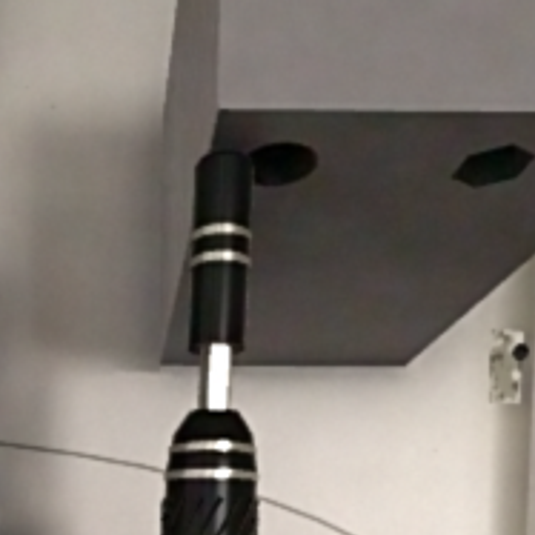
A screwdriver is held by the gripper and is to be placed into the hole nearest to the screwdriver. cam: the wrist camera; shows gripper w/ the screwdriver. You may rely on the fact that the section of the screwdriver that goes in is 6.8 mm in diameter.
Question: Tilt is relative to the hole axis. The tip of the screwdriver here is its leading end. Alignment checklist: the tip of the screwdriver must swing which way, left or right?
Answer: left
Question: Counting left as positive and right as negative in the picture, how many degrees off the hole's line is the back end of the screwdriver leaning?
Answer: 1.6°
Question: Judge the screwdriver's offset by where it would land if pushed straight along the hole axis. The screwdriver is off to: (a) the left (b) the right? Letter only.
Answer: a
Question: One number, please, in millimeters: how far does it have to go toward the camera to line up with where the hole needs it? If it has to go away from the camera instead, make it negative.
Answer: -4.3 mm
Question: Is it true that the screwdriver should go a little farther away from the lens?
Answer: Yes
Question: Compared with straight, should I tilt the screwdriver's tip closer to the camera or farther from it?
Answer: Farther from the camera.
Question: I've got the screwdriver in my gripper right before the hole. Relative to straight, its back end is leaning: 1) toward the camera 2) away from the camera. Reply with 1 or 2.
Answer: 2
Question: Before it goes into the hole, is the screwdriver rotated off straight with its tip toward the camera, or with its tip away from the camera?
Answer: It's rotated with its tip toward the camera.
